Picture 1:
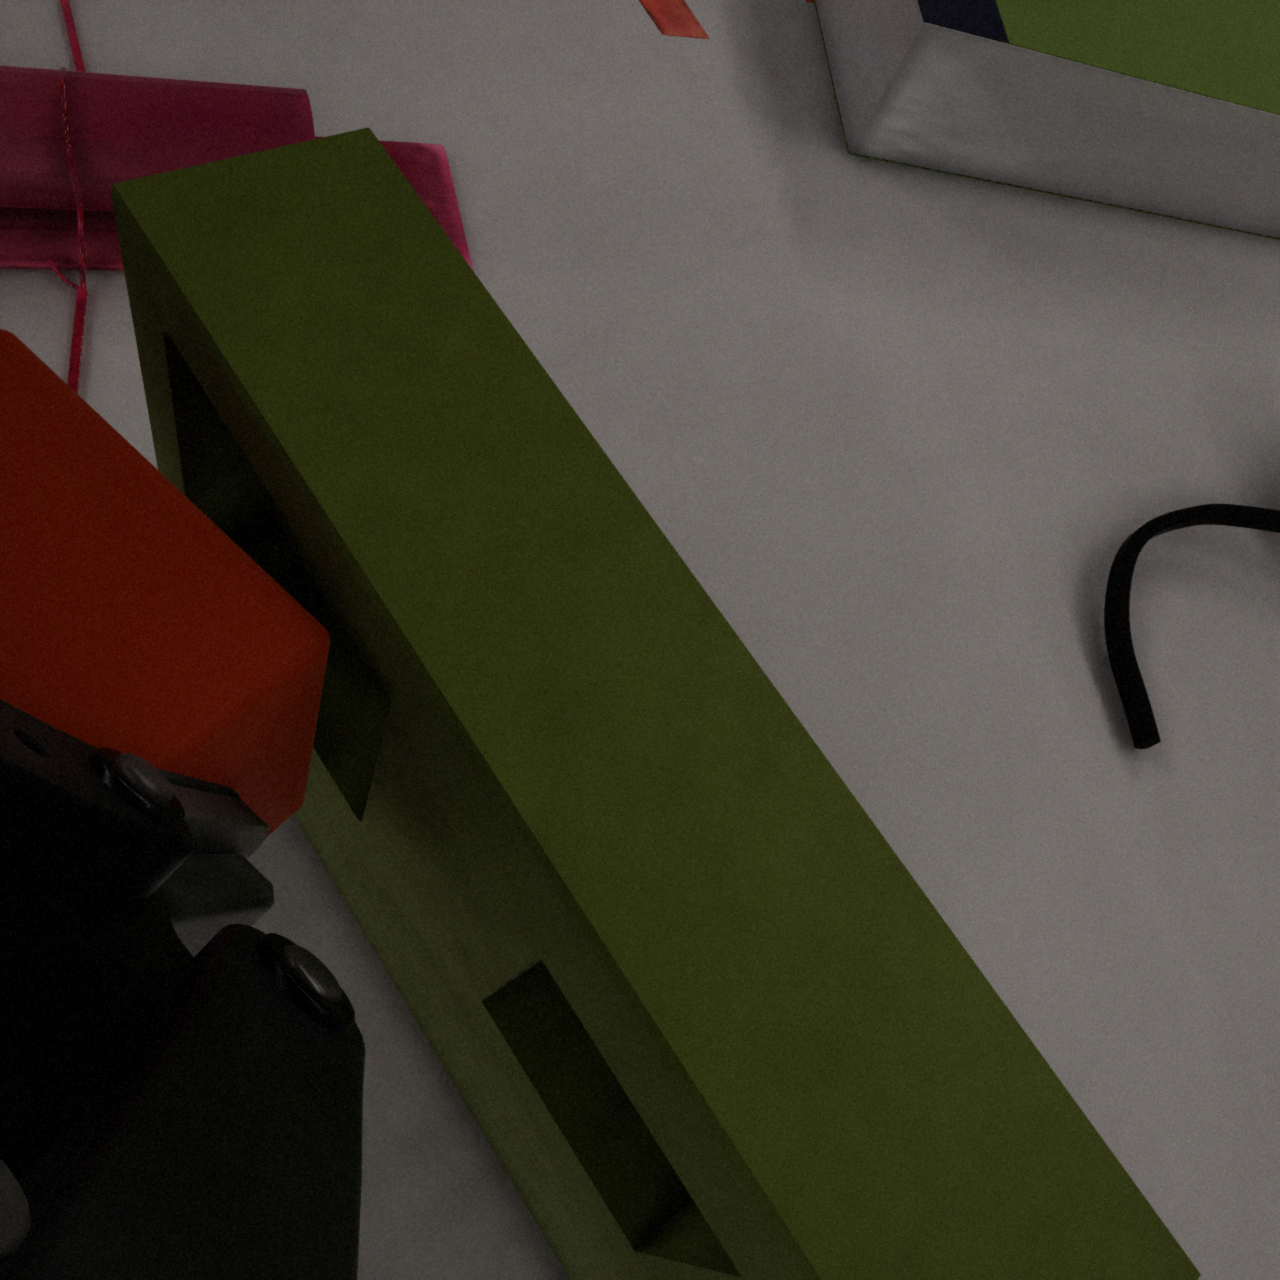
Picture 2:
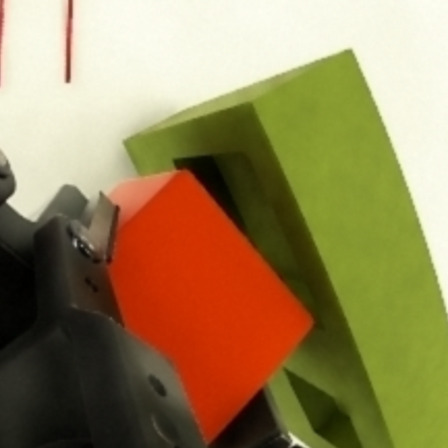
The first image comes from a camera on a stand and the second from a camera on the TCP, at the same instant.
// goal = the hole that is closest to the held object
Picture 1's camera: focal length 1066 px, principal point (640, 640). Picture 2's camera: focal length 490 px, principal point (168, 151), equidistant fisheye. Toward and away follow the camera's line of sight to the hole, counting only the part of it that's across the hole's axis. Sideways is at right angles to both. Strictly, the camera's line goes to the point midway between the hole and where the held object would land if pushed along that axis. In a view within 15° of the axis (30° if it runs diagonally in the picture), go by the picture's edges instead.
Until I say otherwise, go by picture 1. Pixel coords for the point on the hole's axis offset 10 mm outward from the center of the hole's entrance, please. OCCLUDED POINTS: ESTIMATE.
(198, 637)
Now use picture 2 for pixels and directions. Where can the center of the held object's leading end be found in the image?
(211, 243)
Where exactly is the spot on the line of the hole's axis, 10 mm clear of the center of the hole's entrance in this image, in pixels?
(212, 255)
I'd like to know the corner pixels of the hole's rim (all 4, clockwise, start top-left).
(171, 159), (245, 150), (327, 332), (237, 292)
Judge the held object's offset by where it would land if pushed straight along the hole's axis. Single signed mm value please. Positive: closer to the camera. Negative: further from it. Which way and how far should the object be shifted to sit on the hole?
-5.5
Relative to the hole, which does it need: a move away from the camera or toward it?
away
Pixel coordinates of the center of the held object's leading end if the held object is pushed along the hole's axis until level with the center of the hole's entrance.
(241, 224)
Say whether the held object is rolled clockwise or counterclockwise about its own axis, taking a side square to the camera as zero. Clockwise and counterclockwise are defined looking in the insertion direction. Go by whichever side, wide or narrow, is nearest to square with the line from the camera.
Clockwise
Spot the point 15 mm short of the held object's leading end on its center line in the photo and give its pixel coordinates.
(171, 284)
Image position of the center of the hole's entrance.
(241, 237)
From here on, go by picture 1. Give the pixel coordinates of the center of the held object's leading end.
(177, 593)
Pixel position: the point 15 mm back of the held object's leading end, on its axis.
(67, 666)
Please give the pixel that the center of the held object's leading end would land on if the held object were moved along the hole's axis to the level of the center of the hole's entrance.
(255, 561)
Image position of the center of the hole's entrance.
(273, 605)
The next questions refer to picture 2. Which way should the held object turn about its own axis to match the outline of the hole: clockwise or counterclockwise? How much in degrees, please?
1° clockwise
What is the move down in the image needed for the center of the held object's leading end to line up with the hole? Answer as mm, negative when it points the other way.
2.9
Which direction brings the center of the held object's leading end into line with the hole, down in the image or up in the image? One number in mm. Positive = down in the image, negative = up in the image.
2.9
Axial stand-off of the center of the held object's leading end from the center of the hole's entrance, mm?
10.0 mm
